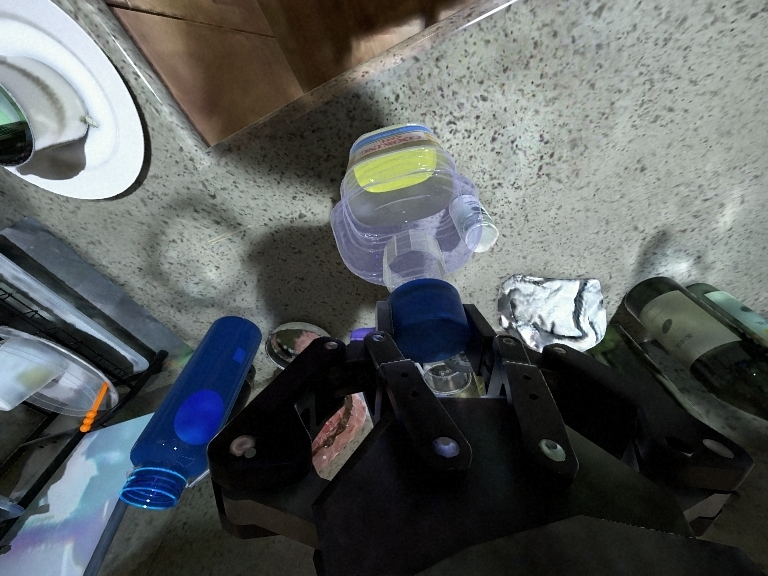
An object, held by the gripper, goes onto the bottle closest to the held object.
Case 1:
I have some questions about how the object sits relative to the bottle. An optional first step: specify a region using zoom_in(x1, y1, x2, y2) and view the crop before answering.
zoom_in(340, 220, 510, 390)
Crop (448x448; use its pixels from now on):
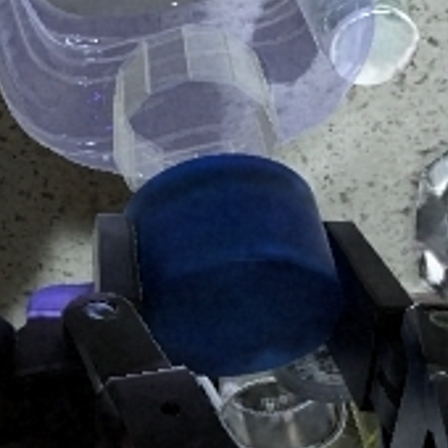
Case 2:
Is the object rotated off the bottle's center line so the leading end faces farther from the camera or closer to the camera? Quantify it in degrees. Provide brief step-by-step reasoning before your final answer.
If it were straight, the object would be seen about 40° from end-on
It's seen about 51° from end-on
Its tail end leans 51 - 40 = 11° farther from the camera, so its leading end points closer to the camera
Final answer: closer, 11°
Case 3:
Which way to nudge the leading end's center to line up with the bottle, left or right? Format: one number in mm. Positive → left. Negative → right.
2.0
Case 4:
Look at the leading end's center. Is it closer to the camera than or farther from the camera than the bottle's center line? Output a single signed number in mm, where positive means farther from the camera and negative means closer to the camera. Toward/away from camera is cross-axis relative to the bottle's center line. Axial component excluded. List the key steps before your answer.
Leading end at (217, 218), bottle at (196, 148)
Gap along the axis ≈ 9.0 mm
Pushed straight on, it lands at (213, 192)
Its miss has a component of 46.7 px farther from the camera
Scale that way ≈ 3.68 px/mm
Offset = 46.7 / 3.68 = 12.7 mm
Final answer: 12.7
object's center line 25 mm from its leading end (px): (234, 318)
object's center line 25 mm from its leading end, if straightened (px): (230, 302)
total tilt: 11°
